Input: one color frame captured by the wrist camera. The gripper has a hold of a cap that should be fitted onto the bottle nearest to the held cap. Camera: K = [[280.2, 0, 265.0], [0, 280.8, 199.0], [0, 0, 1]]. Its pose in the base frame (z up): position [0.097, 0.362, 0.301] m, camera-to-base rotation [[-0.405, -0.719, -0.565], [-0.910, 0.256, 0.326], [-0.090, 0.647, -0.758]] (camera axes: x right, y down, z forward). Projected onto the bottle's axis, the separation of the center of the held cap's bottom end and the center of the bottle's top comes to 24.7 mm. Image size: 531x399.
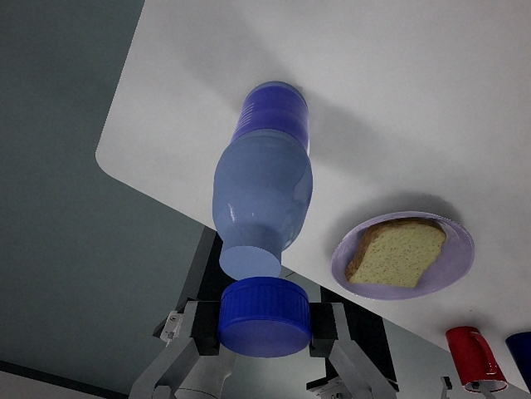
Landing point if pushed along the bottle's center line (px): [269, 258]
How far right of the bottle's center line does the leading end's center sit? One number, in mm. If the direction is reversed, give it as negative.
9.9
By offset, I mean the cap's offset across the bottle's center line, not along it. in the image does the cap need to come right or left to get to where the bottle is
left
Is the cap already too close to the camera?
Yes
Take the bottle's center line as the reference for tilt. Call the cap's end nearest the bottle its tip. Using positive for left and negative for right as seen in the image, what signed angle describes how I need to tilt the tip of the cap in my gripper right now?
-4°
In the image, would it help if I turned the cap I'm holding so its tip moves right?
Yes
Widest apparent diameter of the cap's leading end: 87 px
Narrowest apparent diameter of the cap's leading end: 46 px
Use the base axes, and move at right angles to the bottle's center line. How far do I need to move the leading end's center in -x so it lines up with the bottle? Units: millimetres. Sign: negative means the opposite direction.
3.2
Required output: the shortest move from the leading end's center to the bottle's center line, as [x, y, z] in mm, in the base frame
[-3.2, 13.2, 0.0]
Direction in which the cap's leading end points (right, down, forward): [0.03, -0.65, 0.76]
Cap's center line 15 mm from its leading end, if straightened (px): [261, 333]
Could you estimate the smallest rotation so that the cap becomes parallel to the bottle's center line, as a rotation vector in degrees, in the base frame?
[-3, 1, 0]
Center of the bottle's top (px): [249, 266]
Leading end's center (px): [265, 301]
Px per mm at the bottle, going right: 1.8
